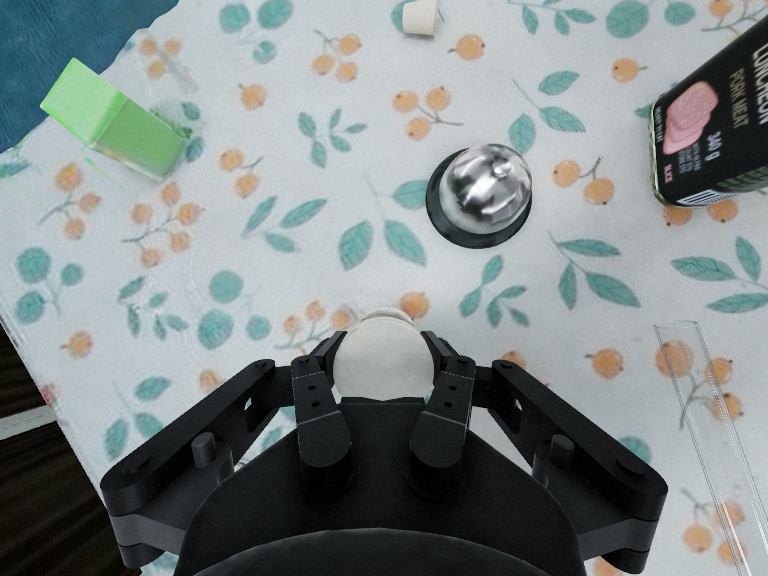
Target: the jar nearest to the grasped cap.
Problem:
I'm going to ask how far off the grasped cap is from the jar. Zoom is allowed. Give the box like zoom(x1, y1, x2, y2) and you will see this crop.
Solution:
zoom(280, 240, 480, 440)
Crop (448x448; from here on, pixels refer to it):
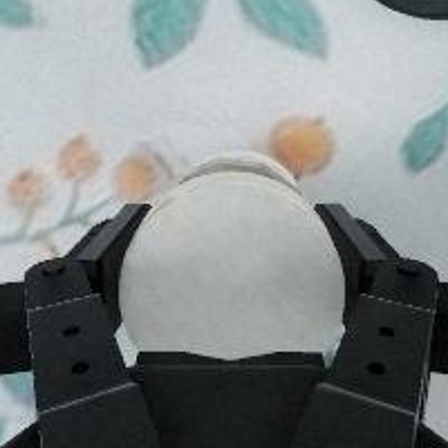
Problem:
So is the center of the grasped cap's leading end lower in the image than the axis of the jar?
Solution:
Yes
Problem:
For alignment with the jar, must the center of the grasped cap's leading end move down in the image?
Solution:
No
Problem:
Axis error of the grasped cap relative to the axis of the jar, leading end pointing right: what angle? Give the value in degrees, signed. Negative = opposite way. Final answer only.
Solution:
-3
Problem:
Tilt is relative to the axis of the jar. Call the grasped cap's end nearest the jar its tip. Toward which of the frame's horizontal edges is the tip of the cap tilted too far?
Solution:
Toward the top edge
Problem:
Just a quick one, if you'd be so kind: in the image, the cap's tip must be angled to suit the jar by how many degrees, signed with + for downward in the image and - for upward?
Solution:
+7°
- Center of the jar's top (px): (230, 246)
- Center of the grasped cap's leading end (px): (232, 273)
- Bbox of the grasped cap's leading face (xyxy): [128, 171, 336, 373]
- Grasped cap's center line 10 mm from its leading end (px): (231, 290)
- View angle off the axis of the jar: 13°
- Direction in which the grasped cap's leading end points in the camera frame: [0.01, -0.08, 1.00]
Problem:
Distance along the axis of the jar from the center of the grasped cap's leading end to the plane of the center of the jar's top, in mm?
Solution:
Can't tell exactly from nearly end-on: probably 2 to 17 mm. A look from the side would help.
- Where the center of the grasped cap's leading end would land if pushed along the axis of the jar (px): (233, 269)
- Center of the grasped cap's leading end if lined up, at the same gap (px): (229, 250)
